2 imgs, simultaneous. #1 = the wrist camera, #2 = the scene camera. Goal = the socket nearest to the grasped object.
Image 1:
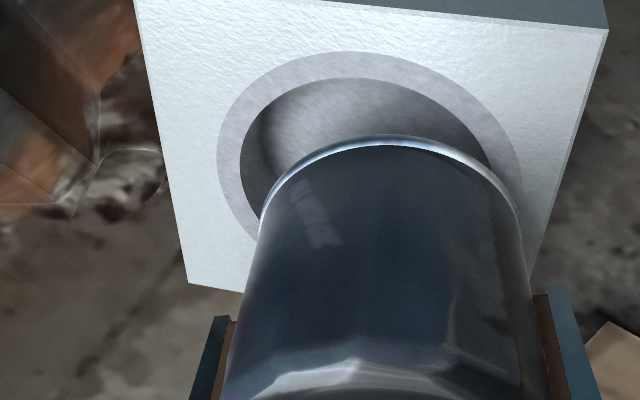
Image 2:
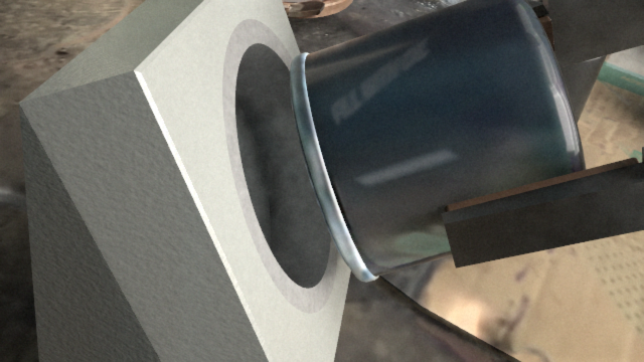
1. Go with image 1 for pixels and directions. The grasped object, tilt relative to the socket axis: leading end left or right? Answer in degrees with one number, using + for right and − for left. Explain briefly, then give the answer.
Leading end at (387, 237)
30 mm back along its center line: (384, 325)
If it were straight, that would be at (367, 325)
The difference has a component of 16.2 px right
At about 4.38 px/mm, that's 16.2 / 4.38 = 3.7 mm
Its rear end leans asin(3.7 / 30) = 7° that way, so its leading end points left
=> -7

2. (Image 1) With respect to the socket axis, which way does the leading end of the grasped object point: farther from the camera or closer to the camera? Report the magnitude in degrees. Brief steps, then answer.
If it were straight, the grasped object would be seen about 44° from end-on
It's seen about 42° from end-on
Its rear end leans 44 - 42 = 2° closer to the camera, so its leading end points farther from the camera
=> 2° farther

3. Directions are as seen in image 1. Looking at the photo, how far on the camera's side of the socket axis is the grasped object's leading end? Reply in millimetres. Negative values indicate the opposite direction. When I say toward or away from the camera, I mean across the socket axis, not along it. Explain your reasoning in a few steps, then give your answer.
Image 1: leading end at (387, 237), socket at (362, 191)
Image 2: leading end at (327, 170), socket at (289, 165)
Let g be the gap along the axis, d the offset away from image 1's camera, and s the offset to the right in image 1
s ≈ 9.5 mm
In image 1 it looks 9.9 mm out along the axis: 0.65 g + 0.76 d - 0.03 s = 9.9
In image 2 it looks 10.5 mm out along the axis: 0.95 g + 0.1 d + 0.3 s = 10.5
Solving: g = 7.3 mm, d = 7.2 mm
=> -7.2
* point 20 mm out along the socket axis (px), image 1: (347, 242)
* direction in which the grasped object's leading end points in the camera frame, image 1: [0.10, -0.63, 0.77]
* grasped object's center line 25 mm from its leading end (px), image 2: (411, 144)
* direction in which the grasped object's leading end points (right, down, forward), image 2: [-0.94, 0.29, 0.18]
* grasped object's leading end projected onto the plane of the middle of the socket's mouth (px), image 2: (304, 175)
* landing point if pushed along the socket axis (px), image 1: (391, 218)

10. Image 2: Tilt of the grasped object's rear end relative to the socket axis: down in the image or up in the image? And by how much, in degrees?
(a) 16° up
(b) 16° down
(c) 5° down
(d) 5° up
d
